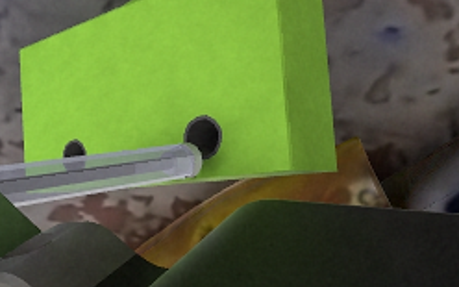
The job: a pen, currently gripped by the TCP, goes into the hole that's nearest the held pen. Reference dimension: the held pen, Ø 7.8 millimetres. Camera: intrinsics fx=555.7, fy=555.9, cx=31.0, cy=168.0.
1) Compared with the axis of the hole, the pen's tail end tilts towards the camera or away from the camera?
away
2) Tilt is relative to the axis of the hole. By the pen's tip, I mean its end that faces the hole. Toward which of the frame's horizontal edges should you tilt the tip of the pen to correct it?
Toward the bottom edge
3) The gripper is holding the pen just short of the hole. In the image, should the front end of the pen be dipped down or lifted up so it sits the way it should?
down
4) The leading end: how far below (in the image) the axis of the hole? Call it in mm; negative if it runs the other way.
5.1
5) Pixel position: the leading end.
(190, 159)
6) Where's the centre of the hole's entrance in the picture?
(202, 137)
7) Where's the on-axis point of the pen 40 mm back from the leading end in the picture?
(43, 181)
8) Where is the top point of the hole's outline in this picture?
(203, 118)
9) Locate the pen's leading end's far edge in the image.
(176, 158)
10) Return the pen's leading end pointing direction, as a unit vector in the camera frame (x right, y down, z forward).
[0.83, -0.11, 0.55]
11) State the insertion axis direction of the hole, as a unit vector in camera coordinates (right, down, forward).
[0.78, 0.01, 0.62]
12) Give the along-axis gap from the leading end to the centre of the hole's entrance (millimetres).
4.9 mm
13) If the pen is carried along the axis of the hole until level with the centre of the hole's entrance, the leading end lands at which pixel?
(203, 160)
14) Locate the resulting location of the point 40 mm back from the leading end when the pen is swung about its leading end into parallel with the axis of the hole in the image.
(54, 156)
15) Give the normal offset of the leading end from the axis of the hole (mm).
5.2 mm
